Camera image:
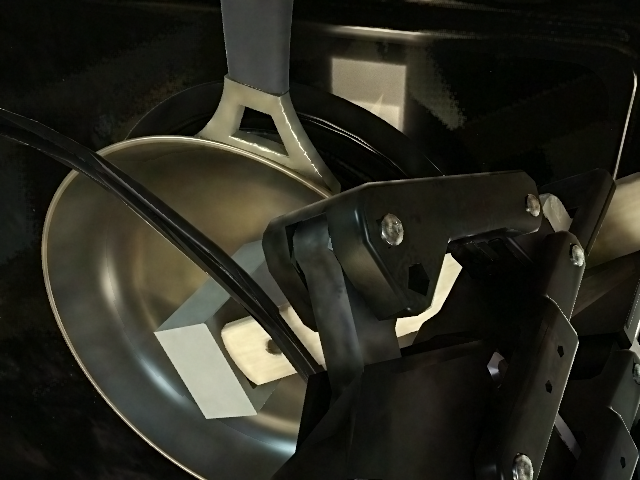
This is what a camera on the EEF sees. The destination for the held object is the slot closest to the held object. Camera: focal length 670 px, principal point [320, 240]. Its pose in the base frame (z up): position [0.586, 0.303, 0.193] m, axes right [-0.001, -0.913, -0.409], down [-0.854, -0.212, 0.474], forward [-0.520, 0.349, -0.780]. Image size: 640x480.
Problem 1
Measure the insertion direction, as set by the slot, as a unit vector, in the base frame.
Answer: [-0.46, 0.89, 0.00]
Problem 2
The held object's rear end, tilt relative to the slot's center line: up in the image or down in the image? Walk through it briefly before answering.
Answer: Leading end at [235, 356]
50 mm back along its center line: [339, 319]
If it were straight, that would be at [341, 341]
The difference has a component of 22.8 px up in the image
At about 2.87 px/mm, that's 22.8 / 2.87 = 7.9 mm
Its rear end leans asin(7.9 / 50) = 9° that way, so its leading end points down in the image
Final answer: Up
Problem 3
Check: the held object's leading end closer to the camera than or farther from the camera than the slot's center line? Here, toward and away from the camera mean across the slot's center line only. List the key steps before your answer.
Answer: Leading end at [235, 356], slot at [242, 355]
Gap along the axis ≈ 0.6 mm
Pushed straight in, it lands at [234, 357]
Its miss has a component of 7.9 px closer to the camera
Scale that way ≈ 1.71 px/mm
Offset = 7.9 / 1.71 = 4.6 mm
Final answer: Closer
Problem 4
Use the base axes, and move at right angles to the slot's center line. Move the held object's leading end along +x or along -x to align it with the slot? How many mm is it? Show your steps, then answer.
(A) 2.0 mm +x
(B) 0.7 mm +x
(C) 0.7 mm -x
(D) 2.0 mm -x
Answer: Move down in the image ≈ -0.2 mm, along [-0.76, -0.39, 0.53]
Move farther from the camera ≈ 4.6 mm, along [-0.47, -0.24, -0.85]
x: -0.2 × -0.76 + 4.6 × -0.47 = -2.0 mm
Final answer: D
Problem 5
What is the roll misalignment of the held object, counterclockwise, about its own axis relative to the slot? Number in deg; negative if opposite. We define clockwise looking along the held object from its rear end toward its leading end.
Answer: -1
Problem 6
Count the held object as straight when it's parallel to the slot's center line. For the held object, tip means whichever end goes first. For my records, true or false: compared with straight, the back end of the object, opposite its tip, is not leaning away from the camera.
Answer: False
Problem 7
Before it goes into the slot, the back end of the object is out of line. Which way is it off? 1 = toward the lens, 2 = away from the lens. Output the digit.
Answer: 2
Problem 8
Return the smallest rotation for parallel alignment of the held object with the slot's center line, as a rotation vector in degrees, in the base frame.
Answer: [-6, -3, -7]
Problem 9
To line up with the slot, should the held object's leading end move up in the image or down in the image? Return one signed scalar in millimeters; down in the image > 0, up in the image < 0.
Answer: -0.2
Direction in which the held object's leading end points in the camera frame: [-0.80, 0.35, 0.48]
